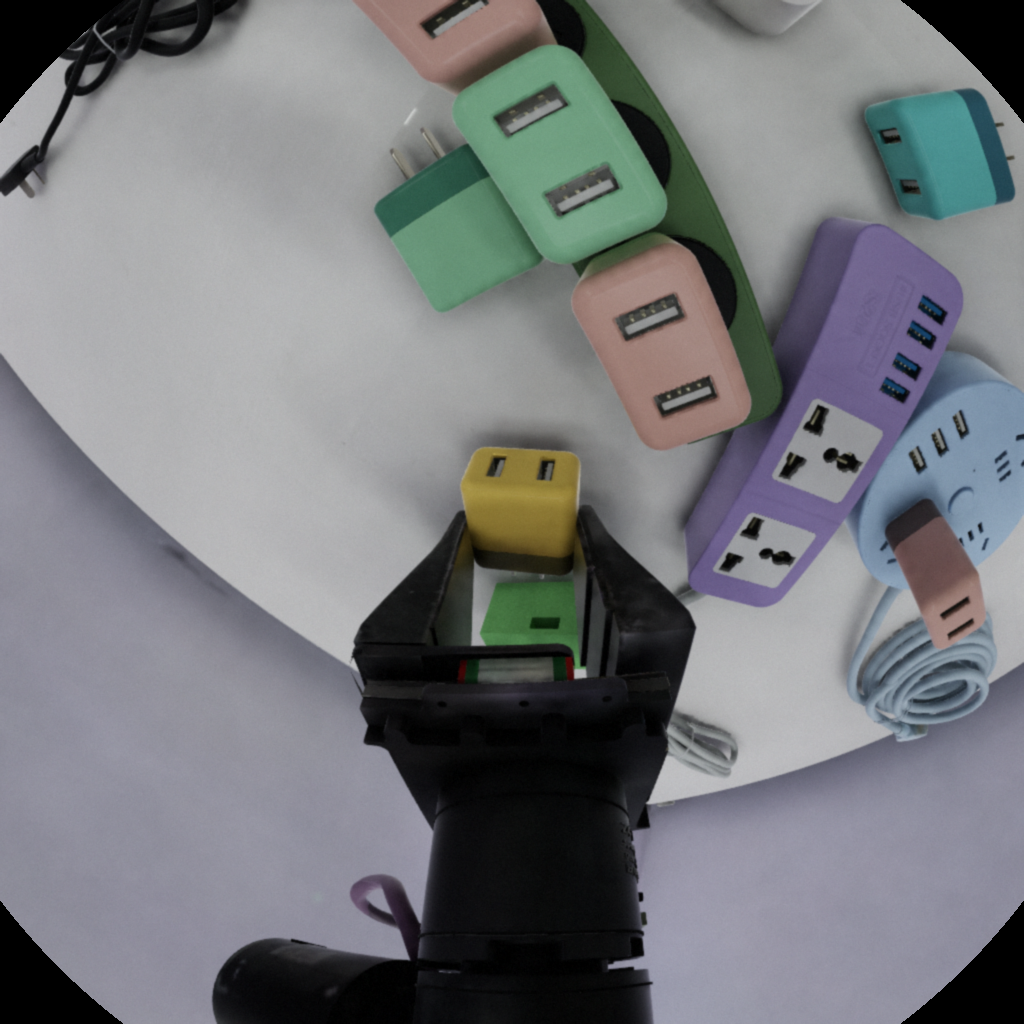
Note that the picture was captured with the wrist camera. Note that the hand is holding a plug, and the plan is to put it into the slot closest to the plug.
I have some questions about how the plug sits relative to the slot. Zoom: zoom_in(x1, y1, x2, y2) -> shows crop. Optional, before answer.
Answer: zoom_in(430, 440, 650, 660)
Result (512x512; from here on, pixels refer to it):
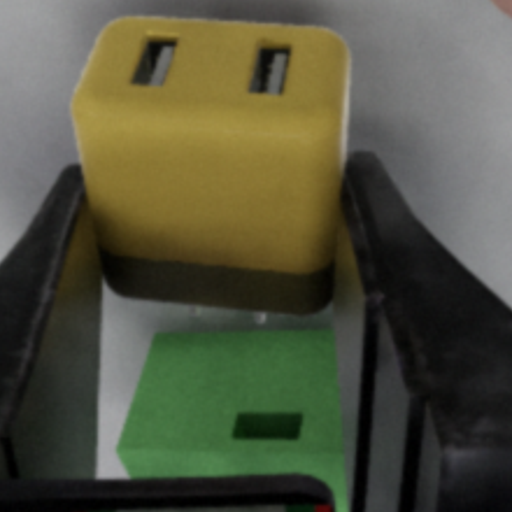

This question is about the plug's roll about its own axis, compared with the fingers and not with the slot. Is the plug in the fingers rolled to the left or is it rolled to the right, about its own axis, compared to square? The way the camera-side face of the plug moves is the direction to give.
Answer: Left

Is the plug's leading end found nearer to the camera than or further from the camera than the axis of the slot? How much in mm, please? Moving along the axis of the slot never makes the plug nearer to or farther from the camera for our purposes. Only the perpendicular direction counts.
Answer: 0 mm

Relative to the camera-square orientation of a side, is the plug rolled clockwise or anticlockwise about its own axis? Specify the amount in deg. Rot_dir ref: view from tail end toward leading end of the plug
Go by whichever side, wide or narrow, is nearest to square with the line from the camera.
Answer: Clockwise, 12.6 deg

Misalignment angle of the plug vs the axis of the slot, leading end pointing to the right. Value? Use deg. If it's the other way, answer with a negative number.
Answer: -9.2

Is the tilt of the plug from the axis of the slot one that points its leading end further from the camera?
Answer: Yes

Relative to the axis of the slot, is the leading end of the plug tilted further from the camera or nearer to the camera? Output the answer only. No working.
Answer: Further
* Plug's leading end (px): [229, 313]
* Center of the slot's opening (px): [267, 426]
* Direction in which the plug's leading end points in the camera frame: [0.07, 0.72, 0.69]
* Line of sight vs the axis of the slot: 40.1 deg

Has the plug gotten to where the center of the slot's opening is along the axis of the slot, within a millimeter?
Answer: No
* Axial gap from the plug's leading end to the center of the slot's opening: 36 mm
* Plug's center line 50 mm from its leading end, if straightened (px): [157, 103]
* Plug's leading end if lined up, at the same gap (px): [229, 313]
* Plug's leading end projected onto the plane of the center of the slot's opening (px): [267, 425]
